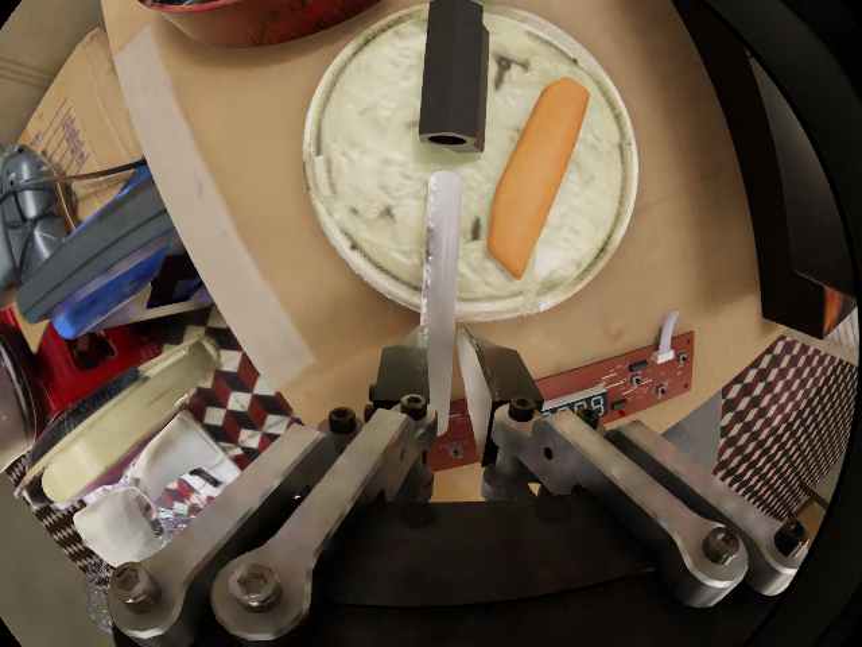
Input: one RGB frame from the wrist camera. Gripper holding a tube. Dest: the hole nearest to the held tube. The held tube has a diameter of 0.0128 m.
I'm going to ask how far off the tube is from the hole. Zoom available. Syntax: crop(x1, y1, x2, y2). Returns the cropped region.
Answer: crop(350, 100, 540, 290)
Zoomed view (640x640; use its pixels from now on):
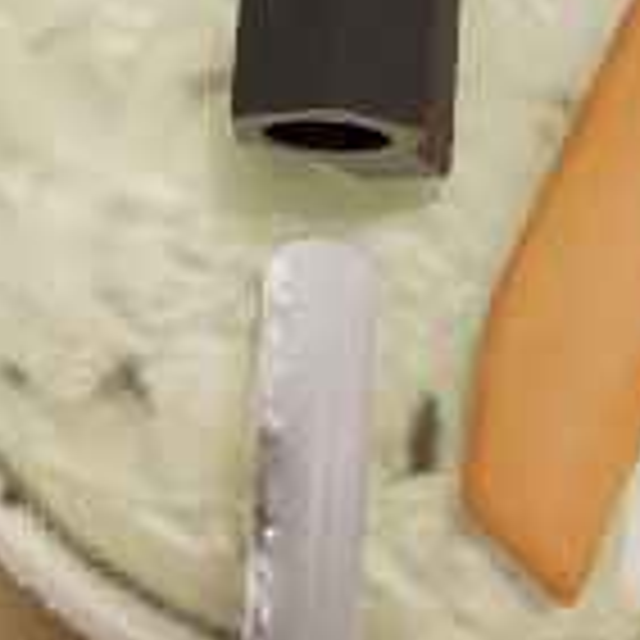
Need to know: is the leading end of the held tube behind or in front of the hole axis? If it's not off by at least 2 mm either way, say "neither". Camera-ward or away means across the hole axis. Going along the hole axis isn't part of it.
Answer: behind
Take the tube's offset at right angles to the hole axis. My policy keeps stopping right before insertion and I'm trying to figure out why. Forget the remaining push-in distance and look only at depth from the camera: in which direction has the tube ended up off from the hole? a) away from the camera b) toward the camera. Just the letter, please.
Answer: a
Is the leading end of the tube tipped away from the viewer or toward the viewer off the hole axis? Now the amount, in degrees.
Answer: 11° away
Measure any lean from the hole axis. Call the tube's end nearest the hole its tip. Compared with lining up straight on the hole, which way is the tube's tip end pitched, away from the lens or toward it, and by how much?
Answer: Away from the lens, 11°
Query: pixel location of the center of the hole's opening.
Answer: [326, 136]
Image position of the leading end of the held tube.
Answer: [323, 254]
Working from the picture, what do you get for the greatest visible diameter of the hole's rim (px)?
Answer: 131
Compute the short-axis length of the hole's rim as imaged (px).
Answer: 31
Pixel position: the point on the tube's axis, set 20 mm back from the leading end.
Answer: [314, 421]
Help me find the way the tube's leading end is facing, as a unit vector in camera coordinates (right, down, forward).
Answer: [0.06, -1.00, -0.06]
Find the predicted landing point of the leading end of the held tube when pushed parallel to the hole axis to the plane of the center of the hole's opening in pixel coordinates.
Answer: [330, 149]
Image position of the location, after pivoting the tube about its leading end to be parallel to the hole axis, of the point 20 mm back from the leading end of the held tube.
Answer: [311, 424]
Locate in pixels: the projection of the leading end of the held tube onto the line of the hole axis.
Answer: [318, 246]
